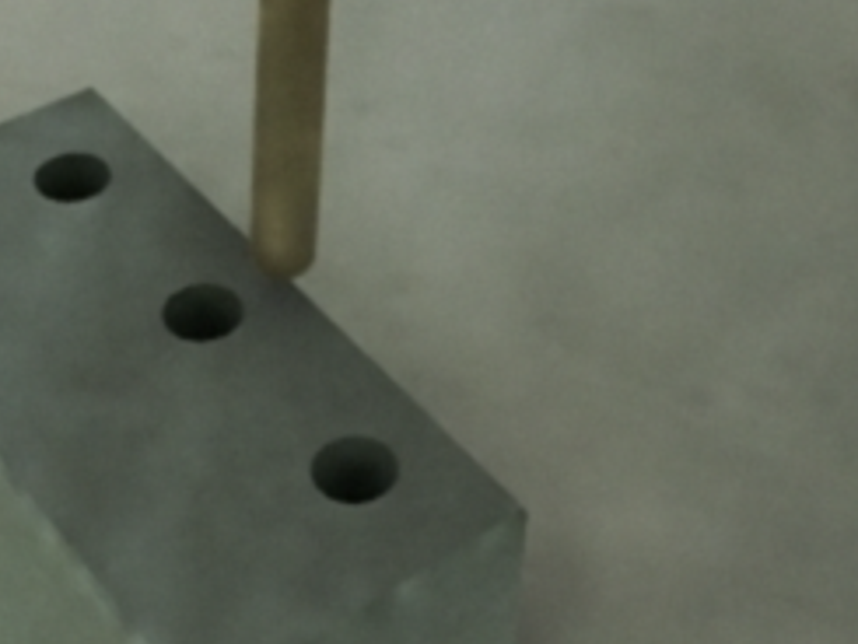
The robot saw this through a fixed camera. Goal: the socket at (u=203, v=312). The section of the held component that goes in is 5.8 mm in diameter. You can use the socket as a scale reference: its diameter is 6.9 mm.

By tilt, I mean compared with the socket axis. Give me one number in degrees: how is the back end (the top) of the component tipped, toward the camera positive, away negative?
-5°
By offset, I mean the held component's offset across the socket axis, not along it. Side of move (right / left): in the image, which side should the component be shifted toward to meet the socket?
Left
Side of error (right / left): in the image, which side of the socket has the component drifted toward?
Right
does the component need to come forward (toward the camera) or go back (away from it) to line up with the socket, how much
forward, 4.7 mm
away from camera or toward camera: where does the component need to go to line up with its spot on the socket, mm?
toward camera, 4.7 mm
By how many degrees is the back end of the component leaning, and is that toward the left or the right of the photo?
3°, toward the right.
